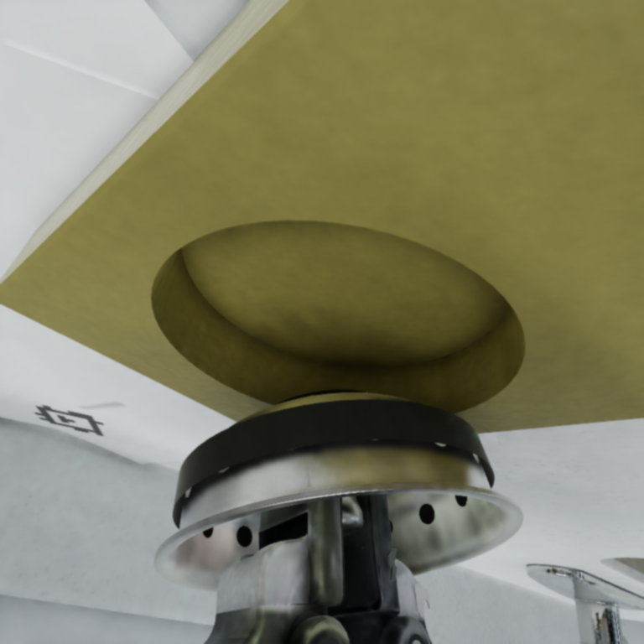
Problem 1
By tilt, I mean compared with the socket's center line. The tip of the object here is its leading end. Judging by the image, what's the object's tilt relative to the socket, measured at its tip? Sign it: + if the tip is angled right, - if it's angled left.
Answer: -15°

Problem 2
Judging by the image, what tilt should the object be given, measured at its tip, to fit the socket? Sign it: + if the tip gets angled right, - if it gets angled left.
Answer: 15°

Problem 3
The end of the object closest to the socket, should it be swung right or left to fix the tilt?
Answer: It should be swung right.

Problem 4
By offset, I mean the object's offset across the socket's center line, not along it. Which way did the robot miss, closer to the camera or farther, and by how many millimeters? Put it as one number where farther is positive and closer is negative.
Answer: +29.9 mm

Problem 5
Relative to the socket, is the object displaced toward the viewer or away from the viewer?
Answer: Away from the viewer

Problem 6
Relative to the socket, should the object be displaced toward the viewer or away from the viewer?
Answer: Toward the viewer

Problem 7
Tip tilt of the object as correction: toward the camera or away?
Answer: As correction, the tip should be tilted 9° toward the camera.

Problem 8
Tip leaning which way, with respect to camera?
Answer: Away from the camera.

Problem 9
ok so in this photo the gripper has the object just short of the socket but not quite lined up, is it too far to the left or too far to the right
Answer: too far to the right

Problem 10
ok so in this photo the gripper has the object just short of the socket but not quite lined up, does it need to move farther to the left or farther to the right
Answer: farther to the left

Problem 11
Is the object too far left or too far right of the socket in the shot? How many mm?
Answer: Right, 2.5 mm
